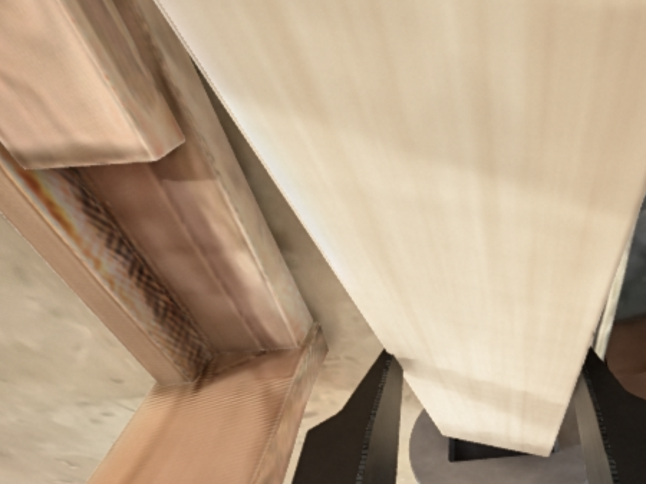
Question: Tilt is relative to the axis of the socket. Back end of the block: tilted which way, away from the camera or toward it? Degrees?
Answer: Toward the camera, 23.0°
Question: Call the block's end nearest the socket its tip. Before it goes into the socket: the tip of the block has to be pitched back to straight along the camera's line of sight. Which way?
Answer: Toward the lens
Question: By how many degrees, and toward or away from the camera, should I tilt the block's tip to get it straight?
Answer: 23.0 degrees, toward the camera.
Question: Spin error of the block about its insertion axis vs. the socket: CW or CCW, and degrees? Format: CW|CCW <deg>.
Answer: CW 17.5
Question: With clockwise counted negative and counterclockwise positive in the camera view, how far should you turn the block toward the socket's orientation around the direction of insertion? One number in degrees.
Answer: +17.5°
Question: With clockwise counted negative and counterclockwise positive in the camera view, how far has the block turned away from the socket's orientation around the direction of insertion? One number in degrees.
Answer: -17.5°
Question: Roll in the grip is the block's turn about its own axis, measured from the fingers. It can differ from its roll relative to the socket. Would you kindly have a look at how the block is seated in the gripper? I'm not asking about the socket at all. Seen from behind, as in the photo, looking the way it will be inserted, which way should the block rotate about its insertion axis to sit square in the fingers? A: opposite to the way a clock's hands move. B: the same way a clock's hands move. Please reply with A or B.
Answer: A
